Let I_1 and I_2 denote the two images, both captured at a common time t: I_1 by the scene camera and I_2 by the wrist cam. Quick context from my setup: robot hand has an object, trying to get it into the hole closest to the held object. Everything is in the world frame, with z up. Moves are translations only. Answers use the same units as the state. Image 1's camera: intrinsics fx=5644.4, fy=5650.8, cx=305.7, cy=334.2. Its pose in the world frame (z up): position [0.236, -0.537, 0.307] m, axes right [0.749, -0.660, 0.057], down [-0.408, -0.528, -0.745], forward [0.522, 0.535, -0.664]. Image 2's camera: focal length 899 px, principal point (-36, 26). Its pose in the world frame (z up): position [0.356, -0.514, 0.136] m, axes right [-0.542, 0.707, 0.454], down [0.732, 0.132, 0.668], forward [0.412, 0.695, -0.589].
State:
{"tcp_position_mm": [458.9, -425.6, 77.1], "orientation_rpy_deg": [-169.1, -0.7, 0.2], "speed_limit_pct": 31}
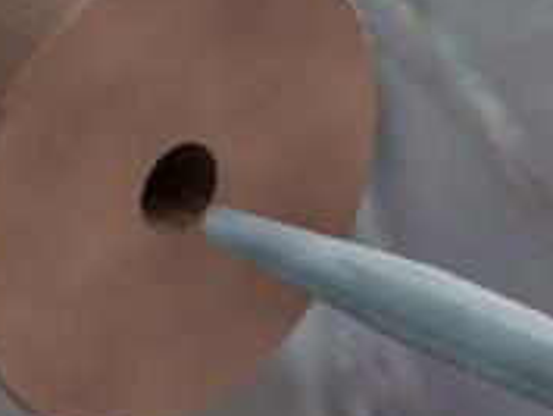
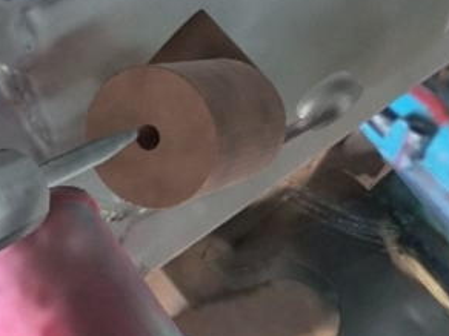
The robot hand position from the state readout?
[458.9, -425.6, 77.1]

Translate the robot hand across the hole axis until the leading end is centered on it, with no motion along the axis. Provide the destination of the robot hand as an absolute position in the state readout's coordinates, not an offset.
[457.0, -425.0, 80.3]
